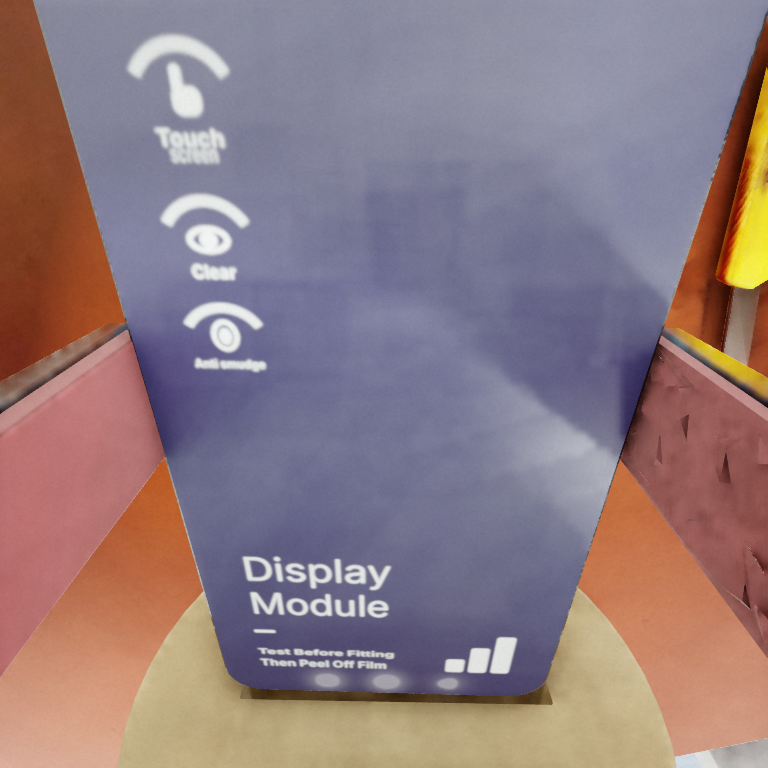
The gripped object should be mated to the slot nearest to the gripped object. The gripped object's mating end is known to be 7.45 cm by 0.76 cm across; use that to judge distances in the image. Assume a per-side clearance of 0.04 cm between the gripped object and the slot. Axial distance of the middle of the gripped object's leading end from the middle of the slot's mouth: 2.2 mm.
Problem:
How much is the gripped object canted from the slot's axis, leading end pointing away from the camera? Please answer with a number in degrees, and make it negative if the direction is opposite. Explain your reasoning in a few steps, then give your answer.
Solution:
If it were straight, the gripped object would be seen about 32° from end-on
It's seen about 28° from end-on
Its back end leans 32 - 28 = 4° toward the camera, so its leading end points away from the camera
Answer: 4
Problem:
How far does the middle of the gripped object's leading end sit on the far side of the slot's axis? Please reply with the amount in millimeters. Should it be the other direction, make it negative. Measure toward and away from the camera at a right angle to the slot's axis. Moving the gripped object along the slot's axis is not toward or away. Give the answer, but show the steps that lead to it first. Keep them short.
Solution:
Leading end at (385, 678), slot at (395, 684)
Gap along the axis ≈ 2.2 mm
Pushed straight in, it lands at (385, 684)
Its miss has a component of 0.0 px away from the camera
Scale that way ≈ 4.02 px/mm
Offset = 0.0 / 4.02 = 0.0 mm
Answer: 0.0
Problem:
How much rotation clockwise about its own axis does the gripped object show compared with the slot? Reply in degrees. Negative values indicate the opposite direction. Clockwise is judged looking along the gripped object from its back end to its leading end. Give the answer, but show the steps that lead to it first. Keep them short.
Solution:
Across its leading end, its midline runs from (250, 674) to (521, 682)
Matched to the slot, that would run from (249, 675) to (521, 681)
So it's rolled about 0°
Answer: 0
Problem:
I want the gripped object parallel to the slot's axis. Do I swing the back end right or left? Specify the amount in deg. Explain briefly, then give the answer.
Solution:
Leading end at (385, 678)
50 mm back along its center line: (388, 539)
If it were straight, that would be at (387, 524)
The difference has a component of 1.6 px right
At about 5.1 px/mm, that's 1.6 / 5.1 = 0.3 mm
Its back end leans asin(0.3 / 50) = 0° that way
Answer: 0°
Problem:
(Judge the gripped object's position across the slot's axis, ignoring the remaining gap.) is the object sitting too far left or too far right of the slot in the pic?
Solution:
too far left
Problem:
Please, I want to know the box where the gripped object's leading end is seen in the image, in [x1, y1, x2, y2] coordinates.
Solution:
[251, 661, 524, 697]
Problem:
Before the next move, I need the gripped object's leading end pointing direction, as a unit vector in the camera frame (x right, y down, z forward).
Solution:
[-0.01, 0.85, 0.53]
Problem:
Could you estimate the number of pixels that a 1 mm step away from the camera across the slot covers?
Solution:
4.0
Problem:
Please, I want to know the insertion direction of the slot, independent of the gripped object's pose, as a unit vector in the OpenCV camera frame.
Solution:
[-0.01, 0.89, 0.46]
